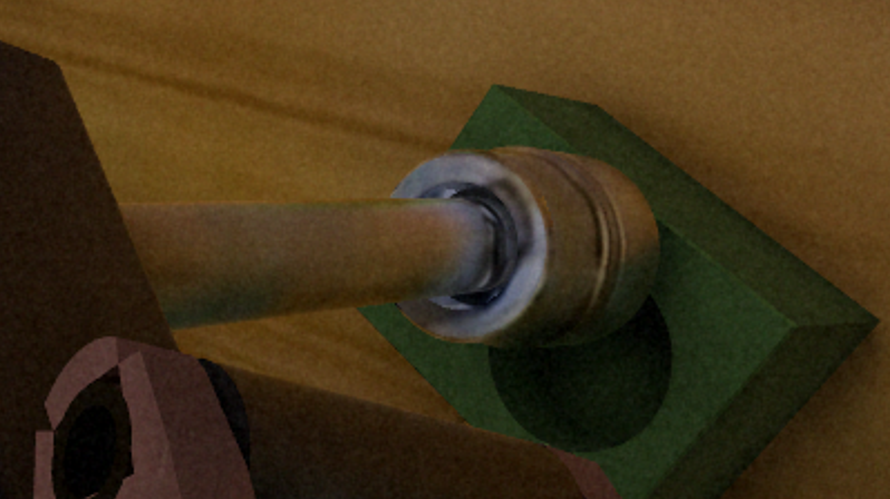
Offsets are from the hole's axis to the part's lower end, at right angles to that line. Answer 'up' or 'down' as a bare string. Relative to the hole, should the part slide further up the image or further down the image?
down
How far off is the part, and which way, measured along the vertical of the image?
17.0 mm toward the top
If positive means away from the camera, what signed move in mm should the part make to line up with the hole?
+1.2 mm
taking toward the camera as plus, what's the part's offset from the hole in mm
+1.2 mm
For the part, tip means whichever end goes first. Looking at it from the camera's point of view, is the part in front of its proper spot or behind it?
front
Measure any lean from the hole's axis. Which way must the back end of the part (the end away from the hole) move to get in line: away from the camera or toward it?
Away from the camera
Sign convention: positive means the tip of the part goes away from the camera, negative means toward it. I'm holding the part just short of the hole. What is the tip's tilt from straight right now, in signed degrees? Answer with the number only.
3.4
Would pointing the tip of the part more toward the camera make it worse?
No
